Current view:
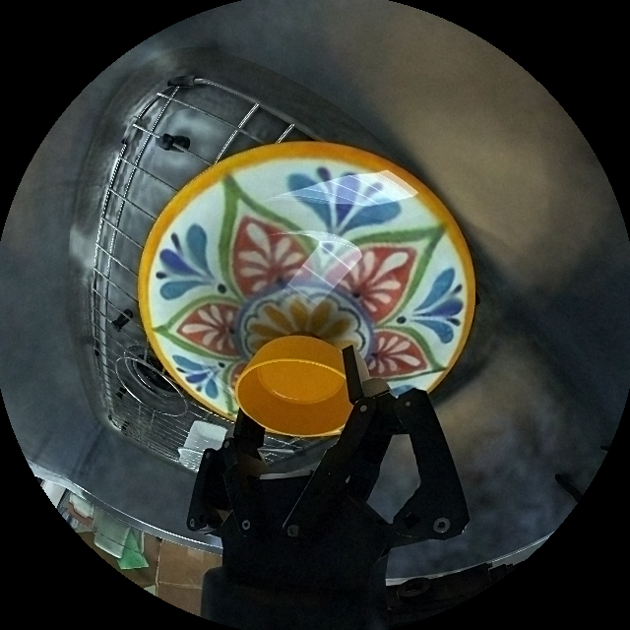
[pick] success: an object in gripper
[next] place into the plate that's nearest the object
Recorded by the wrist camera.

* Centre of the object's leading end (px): (300, 373)
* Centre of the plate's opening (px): (301, 358)
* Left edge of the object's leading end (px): (254, 367)
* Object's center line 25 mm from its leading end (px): (297, 401)
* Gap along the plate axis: 14.4 mm
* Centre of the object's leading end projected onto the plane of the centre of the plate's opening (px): (301, 358)
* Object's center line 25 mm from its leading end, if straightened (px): (298, 402)
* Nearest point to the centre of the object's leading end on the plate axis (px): (300, 373)
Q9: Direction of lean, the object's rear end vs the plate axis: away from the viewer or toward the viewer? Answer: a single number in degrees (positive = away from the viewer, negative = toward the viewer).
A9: -3
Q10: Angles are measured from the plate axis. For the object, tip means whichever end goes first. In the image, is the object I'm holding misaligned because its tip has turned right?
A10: Yes
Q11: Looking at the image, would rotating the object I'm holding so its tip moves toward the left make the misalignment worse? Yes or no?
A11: No
